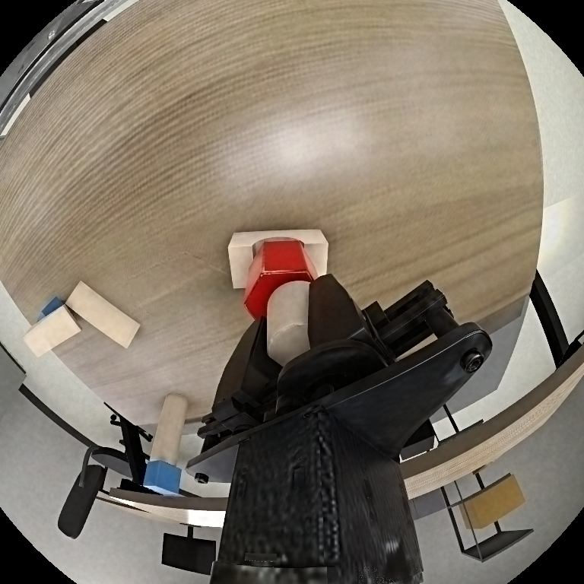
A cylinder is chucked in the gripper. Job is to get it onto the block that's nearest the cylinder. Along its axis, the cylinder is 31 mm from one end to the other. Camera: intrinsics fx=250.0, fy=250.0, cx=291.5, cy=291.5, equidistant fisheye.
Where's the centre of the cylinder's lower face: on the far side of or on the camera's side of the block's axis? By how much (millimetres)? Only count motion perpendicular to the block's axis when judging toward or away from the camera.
camera's side, 1 mm
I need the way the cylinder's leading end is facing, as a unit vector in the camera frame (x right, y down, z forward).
[-0.07, -0.52, 0.85]
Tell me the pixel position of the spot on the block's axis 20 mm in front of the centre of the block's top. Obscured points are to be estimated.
(288, 332)
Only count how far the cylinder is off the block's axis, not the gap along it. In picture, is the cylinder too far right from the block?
Yes
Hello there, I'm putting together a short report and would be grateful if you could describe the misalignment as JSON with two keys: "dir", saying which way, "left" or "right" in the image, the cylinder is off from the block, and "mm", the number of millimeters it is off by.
{"dir": "right", "mm": 6}
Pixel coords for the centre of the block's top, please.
(285, 305)
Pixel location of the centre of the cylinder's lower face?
(297, 306)
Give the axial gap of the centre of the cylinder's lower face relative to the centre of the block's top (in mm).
3 mm
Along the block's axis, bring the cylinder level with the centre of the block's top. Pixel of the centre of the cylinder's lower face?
(296, 302)
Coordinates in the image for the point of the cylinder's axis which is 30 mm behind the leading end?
(304, 350)
